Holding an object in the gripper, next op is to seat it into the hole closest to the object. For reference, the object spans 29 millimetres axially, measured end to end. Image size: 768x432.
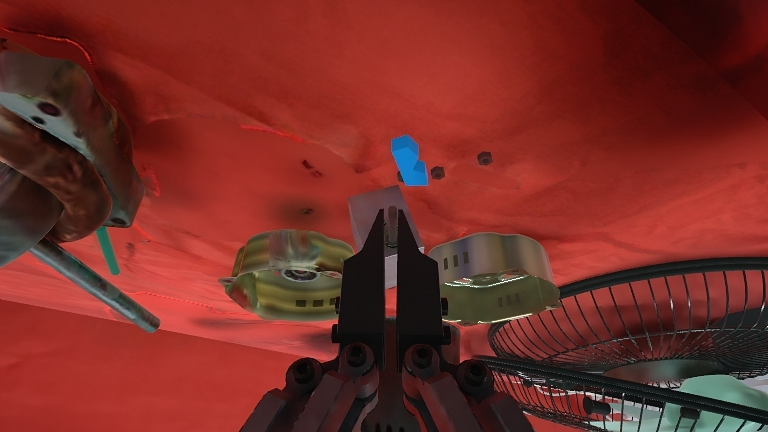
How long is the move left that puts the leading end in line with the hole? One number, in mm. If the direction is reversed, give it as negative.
-0.2
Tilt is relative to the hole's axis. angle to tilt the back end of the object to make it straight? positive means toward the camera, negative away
-5°
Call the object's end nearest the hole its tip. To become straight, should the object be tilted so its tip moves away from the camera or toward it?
It should be tilted so its tip moves toward the camera.
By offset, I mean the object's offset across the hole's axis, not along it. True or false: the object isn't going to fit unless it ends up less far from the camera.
False
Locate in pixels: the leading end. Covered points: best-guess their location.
x=392, y=241
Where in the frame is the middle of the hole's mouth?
x=393, y=239
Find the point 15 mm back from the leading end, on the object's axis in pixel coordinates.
x=392, y=225
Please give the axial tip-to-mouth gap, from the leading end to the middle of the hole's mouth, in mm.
1.7
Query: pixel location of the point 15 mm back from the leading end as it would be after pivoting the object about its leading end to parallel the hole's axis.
x=392, y=223
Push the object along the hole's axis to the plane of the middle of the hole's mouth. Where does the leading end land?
x=392, y=243
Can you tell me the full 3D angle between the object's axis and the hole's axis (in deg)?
5
